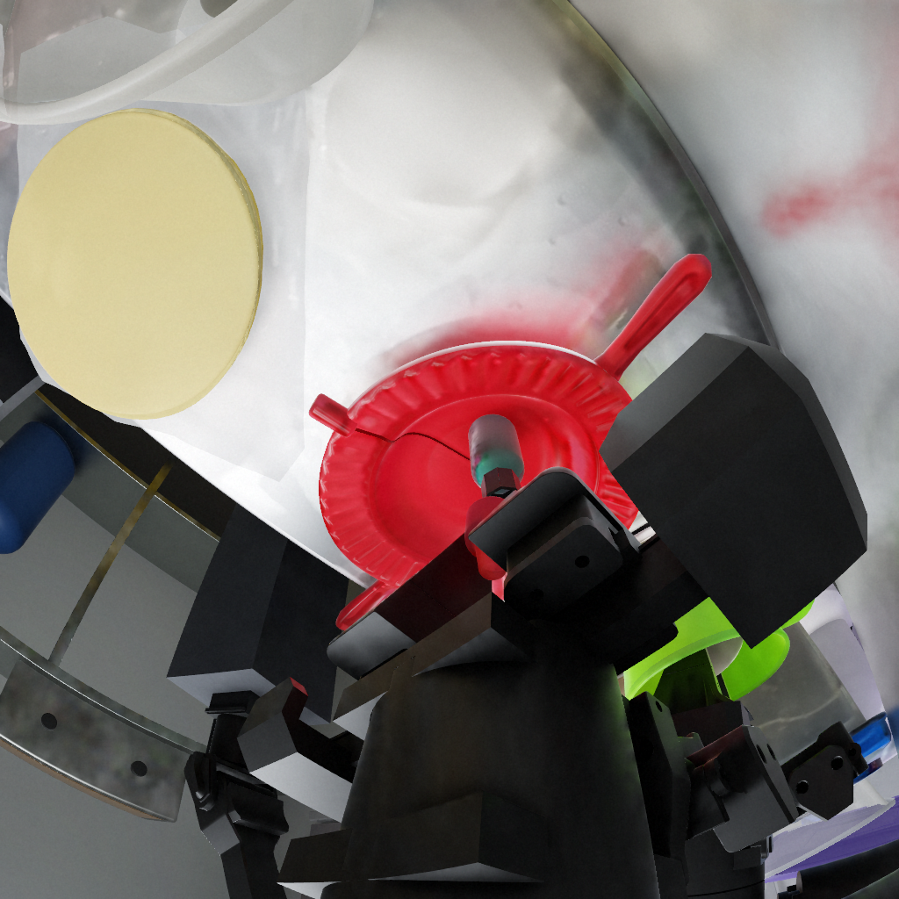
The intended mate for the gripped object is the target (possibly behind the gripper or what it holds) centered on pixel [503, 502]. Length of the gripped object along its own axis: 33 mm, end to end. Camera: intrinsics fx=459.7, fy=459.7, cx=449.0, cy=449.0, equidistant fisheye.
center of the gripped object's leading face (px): (493, 517)
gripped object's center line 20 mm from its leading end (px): (494, 547)
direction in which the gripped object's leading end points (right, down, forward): [0.06, -0.40, 0.91]
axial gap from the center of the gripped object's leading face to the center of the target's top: 10 mm
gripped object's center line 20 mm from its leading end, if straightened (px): (499, 554)
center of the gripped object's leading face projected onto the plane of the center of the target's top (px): (490, 502)

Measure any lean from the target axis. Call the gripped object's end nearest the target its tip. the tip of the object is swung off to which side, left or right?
right

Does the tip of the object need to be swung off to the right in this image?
No.

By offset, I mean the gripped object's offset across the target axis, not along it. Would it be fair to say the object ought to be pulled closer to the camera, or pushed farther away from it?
pushed

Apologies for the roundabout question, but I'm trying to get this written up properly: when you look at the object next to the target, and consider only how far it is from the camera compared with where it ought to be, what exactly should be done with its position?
Move it farther from the camera

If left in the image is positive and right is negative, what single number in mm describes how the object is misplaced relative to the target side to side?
+5 mm

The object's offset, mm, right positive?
-5 mm

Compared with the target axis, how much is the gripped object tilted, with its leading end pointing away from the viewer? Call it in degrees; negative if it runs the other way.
11.4

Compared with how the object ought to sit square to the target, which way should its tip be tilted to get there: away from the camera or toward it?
Toward it
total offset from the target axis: 6 mm
